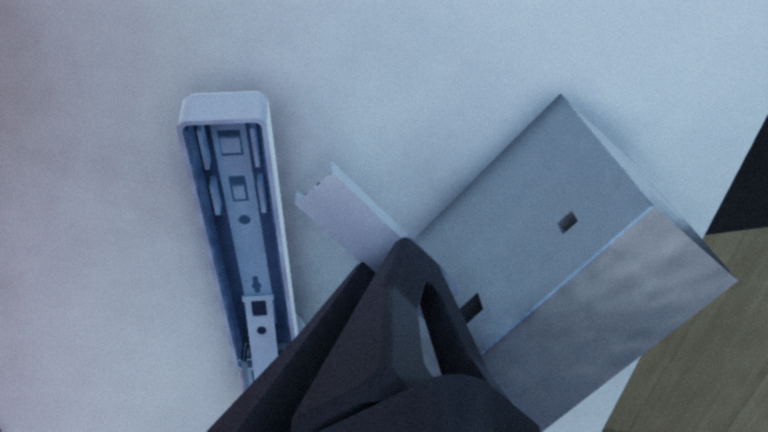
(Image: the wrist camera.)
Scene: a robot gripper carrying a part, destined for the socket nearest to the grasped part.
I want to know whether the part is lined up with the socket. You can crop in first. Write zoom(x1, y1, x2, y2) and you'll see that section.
zoom(270, 140, 500, 370)
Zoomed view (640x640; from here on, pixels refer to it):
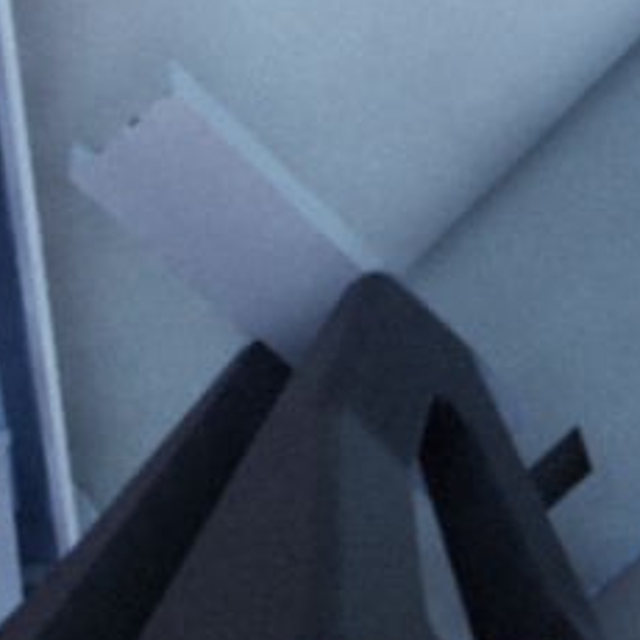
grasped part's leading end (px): (471, 444)
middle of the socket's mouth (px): (538, 489)
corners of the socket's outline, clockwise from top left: (486, 507), (577, 424), (592, 470), (498, 555)
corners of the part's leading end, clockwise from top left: (419, 460), (515, 389), (526, 427), (427, 499)
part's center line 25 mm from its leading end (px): (310, 294)
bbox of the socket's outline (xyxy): [486, 424, 592, 555]
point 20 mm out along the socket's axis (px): (395, 395)
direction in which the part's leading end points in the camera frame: [0.65, 0.63, 0.42]
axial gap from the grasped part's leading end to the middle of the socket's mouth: 9.6 mm
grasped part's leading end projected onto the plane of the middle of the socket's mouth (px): (538, 488)
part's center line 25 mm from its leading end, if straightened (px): (283, 321)
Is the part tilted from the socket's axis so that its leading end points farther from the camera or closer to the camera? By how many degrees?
2.5 deg farther
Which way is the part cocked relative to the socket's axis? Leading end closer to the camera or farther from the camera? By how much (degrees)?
2.5 deg farther
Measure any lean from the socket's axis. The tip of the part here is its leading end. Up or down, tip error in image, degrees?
Down 8.2°
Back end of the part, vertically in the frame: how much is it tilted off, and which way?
8.2°, up
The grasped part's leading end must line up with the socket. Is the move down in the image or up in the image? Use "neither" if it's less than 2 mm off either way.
neither
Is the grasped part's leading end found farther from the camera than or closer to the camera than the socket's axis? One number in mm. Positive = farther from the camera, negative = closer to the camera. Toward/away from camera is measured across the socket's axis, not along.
0.1
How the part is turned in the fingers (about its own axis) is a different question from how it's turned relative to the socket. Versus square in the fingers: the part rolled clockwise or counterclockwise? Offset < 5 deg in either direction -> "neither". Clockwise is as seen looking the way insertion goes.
counterclockwise
